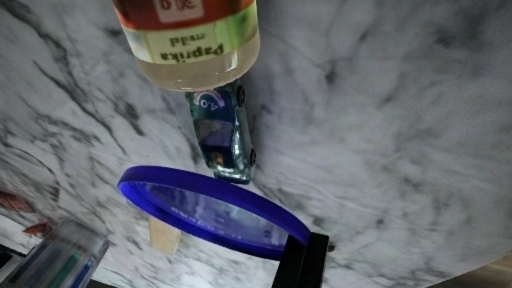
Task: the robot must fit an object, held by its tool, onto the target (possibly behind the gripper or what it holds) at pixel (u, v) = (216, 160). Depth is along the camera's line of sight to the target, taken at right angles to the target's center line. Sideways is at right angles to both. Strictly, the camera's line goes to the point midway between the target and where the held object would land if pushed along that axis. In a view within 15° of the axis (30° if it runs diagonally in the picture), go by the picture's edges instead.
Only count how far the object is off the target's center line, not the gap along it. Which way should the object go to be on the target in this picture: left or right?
left
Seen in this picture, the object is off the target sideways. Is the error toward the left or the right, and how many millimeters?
Toward the right, 12 mm
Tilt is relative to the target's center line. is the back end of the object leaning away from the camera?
yes
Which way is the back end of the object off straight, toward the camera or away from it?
Away from the camera, by 14°.
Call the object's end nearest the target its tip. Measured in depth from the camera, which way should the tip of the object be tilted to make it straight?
Away from the camera
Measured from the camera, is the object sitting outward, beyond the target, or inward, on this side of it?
Outward
